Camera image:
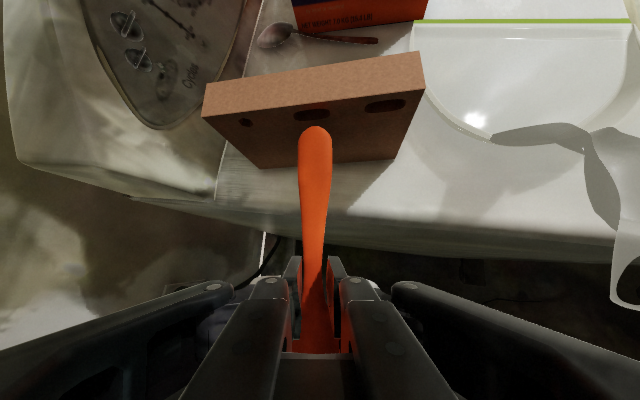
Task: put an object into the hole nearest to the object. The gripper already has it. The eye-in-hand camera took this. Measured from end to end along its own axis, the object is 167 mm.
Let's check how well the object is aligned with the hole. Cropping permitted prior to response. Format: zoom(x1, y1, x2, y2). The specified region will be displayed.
zoom(190, 60, 400, 270)
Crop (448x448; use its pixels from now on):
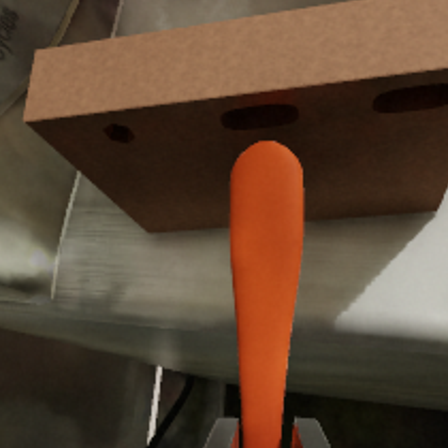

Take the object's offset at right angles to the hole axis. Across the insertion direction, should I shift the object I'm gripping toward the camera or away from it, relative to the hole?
I should shift it away from the camera.

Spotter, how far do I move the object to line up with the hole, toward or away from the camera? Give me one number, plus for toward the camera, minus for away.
-4.3 mm

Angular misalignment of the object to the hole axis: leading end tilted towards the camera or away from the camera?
towards

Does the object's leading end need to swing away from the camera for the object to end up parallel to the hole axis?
yes
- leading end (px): (266, 145)
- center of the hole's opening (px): (259, 117)
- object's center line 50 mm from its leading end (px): (266, 304)
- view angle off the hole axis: 51.2°
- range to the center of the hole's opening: 15.1 cm
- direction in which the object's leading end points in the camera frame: [-0.01, -0.99, 0.16]
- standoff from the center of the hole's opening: 13.7 mm
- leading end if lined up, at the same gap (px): (258, 153)
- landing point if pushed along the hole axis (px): (266, 108)
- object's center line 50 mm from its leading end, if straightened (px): (265, 300)
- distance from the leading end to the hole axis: 4.9 mm
